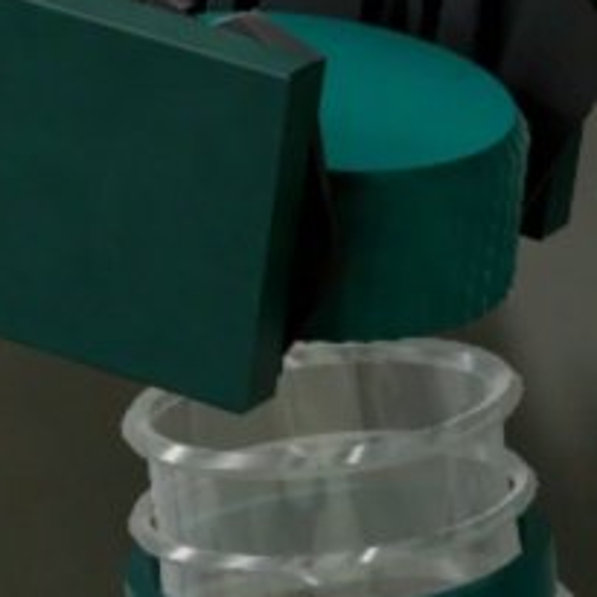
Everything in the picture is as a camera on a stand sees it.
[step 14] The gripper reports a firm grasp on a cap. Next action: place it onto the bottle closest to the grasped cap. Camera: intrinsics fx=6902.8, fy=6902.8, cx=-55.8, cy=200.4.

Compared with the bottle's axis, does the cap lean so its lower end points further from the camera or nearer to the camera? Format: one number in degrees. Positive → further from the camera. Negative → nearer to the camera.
+7

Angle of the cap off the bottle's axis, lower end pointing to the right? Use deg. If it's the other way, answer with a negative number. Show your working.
Lower end at [283, 250]
10 mm back along its center line: [299, 116]
If it were straight, that would be at [268, 111]
The difference has a component of 30.7 px to the right
At about 14.59 px/mm, that's 30.7 / 14.59 = 2.1 mm
Its tail end leans asin(2.1 / 10) = 12° that way, so its lower end points to the left
Answer: -12

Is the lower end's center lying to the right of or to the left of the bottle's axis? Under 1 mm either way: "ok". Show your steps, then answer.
Lower end at [283, 250], bottle at [320, 393]
Gap along the axis ≈ 10.2 mm
Pushed straight on, it lands at [299, 390]
Its miss has a component of 20.2 px to the left
Scale that way ≈ 14.44 px/mm
Offset = 20.2 / 14.44 = 1.4 mm
Answer: Left
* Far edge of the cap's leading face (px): [280, 164]
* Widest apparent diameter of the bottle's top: 406 px
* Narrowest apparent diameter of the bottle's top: 117 px
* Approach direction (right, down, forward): [0.12, 0.96, 0.26]
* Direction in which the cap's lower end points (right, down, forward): [-0.09, 0.92, 0.38]
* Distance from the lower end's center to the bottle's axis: 1.8 mm
